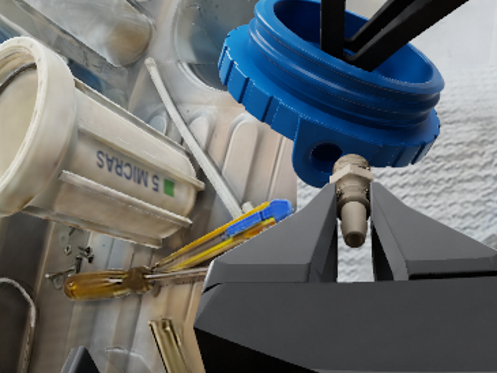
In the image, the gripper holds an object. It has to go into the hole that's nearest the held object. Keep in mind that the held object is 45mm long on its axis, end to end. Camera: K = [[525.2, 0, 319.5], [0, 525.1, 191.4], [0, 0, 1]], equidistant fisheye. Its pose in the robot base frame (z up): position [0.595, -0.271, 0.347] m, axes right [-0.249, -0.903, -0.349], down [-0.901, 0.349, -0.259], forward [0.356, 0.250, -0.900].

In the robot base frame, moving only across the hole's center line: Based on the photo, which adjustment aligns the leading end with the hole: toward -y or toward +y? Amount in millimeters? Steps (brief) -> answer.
Move to the right ≈ -8.8 mm, along [-0.21, -0.93, -0.30]
Move further from the camera ≈ 6.7 mm, along [-0.54, 0.37, -0.76]
y: -8.8 × -0.93 + 6.7 × 0.37 = 10.7 mm
Answer: +y, 10.7 mm

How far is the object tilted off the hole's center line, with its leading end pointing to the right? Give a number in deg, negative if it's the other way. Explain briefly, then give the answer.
Leading end at x=351, y=170
30 mm back along its center line: x=353, y=213
If it were straight, that would be at x=356, y=224
The difference has a component of 2.5 px to the left
At about 3.26 px/mm, that's 2.5 / 3.26 = 0.8 mm
Its tail end leans asin(0.8 / 30) = 2° that way, so its leading end points to the right
Answer: 2

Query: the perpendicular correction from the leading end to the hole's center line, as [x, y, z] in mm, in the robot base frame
[-1.7, 10.7, -2.4]

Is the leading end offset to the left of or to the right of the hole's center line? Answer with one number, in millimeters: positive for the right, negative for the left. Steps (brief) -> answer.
Leading end at x=351, y=170, hole at x=327, y=160
Gap along the axis ≈ 17.8 mm
Pushed straight in, it lands at x=349, y=145
Its miss has a component of 22.9 px to the right
Scale that way ≈ 2.59 px/mm
Offset = 22.9 / 2.59 = 8.8 mm
Answer: 8.8

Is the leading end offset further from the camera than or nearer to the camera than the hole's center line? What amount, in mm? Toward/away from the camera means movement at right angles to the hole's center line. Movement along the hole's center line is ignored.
Nearer, 6.7 mm

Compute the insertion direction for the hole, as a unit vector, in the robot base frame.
[0.81, 0.00, -0.58]

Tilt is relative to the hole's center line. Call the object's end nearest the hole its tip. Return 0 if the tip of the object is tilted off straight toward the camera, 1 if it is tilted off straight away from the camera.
1

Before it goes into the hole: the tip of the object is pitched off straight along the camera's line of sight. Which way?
Away from the lens
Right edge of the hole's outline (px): x=349, y=159
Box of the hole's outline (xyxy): [305, 141, 349, 179]
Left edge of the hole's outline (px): x=305, y=162
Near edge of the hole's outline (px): x=326, y=141
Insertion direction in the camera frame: [0.00, -0.58, 0.81]
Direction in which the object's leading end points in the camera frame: [0.03, -0.47, 0.88]
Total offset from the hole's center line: 11.1 mm
